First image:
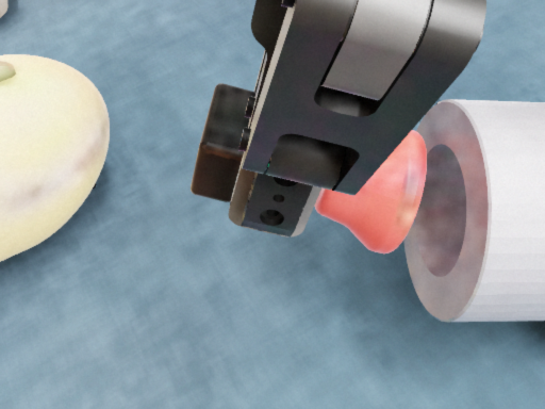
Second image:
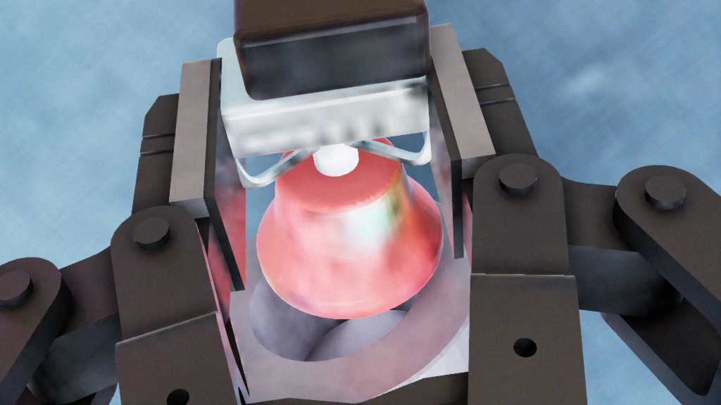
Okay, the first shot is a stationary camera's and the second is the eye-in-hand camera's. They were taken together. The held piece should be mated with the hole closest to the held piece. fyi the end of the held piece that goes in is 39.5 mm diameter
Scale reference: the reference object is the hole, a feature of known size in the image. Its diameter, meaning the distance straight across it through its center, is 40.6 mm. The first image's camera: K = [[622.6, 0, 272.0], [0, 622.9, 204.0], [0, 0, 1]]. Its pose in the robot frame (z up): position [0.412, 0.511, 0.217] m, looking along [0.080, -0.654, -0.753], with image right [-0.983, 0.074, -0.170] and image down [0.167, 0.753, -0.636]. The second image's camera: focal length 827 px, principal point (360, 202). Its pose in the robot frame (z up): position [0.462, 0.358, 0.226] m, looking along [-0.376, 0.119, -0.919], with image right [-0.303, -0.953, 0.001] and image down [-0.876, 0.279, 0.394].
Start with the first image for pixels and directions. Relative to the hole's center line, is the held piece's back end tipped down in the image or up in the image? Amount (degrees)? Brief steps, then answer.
Leading end at (403, 193)
50 mm back along its center line: (248, 155)
If it were straight, that would be at (244, 191)
The difference has a component of 36.7 px up in the image
At about 3.28 px/mm, that's 36.7 / 3.28 = 11.2 mm
Its back end leans asin(11.2 / 50) = 13° that way, so its leading end points down in the image
=> 13° up

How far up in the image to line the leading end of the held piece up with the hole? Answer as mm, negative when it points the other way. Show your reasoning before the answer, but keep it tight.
Leading end at (403, 193), hole at (437, 210)
Gap along the axis ≈ 9.4 mm
Pushed straight in, it lands at (431, 194)
Its miss has a component of 16.3 px up in the image
Scale that way ≈ 3.21 px/mm
Offset = 16.3 / 3.21 = 5.1 mm
=> -5.1

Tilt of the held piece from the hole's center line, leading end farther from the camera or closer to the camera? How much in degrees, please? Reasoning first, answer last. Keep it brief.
If it were straight, the held piece would be seen about 71° from end-on
It's seen about 73° from end-on
Its back end leans 73 - 71 = 2° farther from the camera, so its leading end points closer to the camera
=> 2° closer

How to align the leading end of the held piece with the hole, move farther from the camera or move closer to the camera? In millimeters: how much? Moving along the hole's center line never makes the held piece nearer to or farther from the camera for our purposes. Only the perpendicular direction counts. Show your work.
The first image: leading end at (403, 193), hole at (437, 210)
The second image: leading end at (351, 248), hole at (334, 288)
Let g be the gap along the axis, d the offset away from the first image's camera, and s the offset downward in the first image
s ≈ -5.1 mm
In the first image it looks 10.6 mm out along the axis: 0.93 g + 0.38 d + 0.01 s = 10.6
In the second image it looks 7.1 mm across the axis (right is positive): 0.82 d - 0.57 s = 7.1
Solving: g = 9.4 mm, d = 5.1 mm
=> 5.1 mm closer
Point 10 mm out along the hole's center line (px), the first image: (406, 210)
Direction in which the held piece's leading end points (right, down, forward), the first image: [0.97, 0.23, 0.11]
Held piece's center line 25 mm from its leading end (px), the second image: (337, 166)
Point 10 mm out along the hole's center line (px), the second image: (319, 257)
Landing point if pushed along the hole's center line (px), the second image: (364, 278)
